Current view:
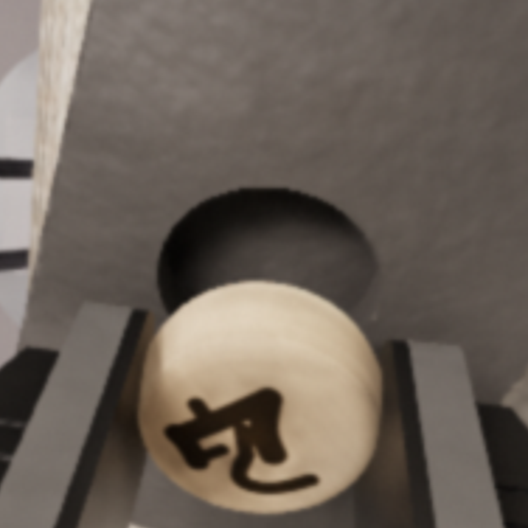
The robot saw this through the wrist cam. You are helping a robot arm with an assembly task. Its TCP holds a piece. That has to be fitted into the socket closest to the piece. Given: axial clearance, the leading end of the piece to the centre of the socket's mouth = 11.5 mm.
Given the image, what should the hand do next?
Move the piece 0.6 mm left and 2.6 mm to the near side. Then guide it straight in.
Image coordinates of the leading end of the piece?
(261, 366)
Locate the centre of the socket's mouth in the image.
(266, 285)
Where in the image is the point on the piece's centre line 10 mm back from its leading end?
(255, 430)
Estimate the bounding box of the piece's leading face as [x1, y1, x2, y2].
[154, 275, 373, 444]
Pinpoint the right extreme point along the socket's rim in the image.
(378, 299)
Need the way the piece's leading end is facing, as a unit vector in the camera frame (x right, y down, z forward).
[0.13, -0.58, 0.80]
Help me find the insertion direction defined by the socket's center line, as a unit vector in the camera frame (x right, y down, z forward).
[0.16, -0.60, 0.79]
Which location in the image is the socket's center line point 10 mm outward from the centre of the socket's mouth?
(259, 338)
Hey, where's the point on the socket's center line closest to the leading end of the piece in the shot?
(258, 347)
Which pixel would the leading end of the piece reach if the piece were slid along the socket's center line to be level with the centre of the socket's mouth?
(269, 303)
